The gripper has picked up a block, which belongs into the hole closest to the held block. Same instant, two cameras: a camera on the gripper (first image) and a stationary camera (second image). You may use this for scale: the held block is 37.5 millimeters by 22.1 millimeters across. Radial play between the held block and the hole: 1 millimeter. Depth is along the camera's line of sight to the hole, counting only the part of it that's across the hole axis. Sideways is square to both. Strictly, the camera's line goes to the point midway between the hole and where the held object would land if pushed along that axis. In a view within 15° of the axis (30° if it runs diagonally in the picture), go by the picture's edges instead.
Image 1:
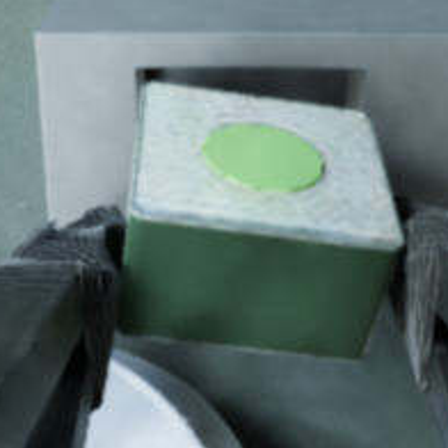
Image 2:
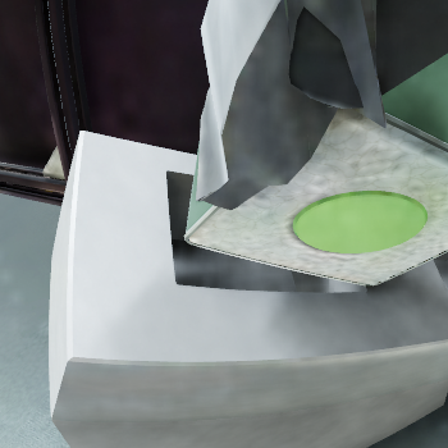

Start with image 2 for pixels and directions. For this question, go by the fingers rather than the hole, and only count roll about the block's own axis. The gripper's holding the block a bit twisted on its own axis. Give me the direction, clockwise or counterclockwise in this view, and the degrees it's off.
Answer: Clockwise, 9.3°
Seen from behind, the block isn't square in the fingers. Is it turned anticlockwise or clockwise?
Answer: clockwise
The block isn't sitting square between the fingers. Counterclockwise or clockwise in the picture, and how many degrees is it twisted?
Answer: Clockwise, 9.3°
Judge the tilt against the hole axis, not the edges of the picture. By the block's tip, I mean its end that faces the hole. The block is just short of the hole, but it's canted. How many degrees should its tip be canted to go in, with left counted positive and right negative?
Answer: -8.5°
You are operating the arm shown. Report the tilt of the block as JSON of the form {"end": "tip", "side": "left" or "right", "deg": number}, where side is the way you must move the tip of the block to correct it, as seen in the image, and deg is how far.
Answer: {"end": "tip", "side": "right", "deg": 8.5}
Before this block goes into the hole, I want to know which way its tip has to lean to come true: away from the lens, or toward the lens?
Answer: Toward the lens
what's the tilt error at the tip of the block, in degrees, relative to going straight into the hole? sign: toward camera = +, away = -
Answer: -8.2°
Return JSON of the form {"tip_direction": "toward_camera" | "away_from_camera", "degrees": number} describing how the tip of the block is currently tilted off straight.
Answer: {"tip_direction": "away_from_camera", "degrees": 8.2}
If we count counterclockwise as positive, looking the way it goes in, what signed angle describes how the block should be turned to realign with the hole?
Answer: 8.8°
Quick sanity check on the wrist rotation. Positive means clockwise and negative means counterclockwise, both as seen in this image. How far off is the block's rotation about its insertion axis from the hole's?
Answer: 8.8°
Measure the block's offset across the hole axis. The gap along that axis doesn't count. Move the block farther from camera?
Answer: Yes
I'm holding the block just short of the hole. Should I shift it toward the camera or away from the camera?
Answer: I should shift it away from the camera.
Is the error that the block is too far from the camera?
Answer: No
